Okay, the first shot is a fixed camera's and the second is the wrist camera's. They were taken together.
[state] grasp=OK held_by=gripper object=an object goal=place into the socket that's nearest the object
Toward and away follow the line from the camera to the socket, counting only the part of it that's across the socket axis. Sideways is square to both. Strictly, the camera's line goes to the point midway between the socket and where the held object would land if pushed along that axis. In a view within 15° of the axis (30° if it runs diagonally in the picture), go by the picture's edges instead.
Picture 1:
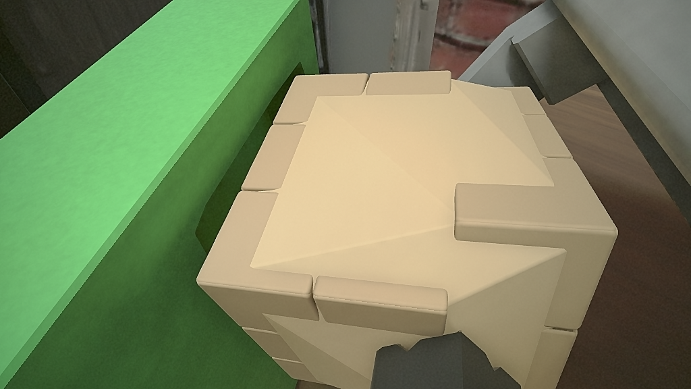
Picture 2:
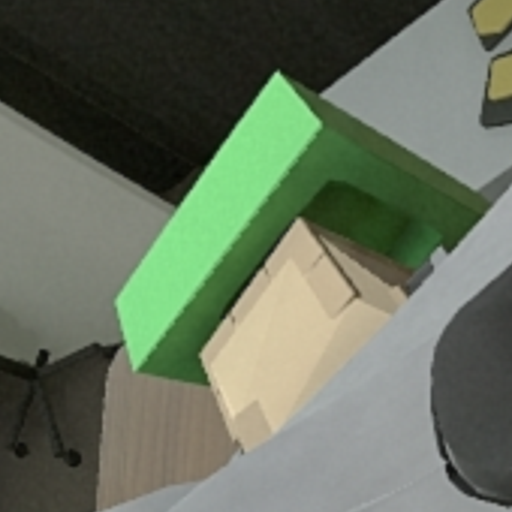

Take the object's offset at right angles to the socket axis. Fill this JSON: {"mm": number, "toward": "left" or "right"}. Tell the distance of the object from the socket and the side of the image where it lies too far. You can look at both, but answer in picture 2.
{"mm": 12, "toward": "left"}

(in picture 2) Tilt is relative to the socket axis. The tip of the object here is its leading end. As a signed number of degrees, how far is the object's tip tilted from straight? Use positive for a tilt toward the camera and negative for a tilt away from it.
-5.8°

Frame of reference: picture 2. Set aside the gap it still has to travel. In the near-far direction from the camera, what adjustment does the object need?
Move it nearer the camera.

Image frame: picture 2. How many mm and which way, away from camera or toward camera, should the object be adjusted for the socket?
1 mm toward the camera.
